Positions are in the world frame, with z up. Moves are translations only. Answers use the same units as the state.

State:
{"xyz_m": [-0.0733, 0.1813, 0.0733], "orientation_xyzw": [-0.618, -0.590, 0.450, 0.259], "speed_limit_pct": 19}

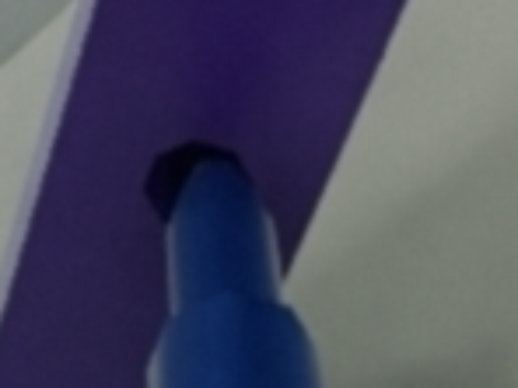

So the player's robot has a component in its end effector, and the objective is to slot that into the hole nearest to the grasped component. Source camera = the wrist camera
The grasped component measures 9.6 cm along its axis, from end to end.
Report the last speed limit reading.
19%
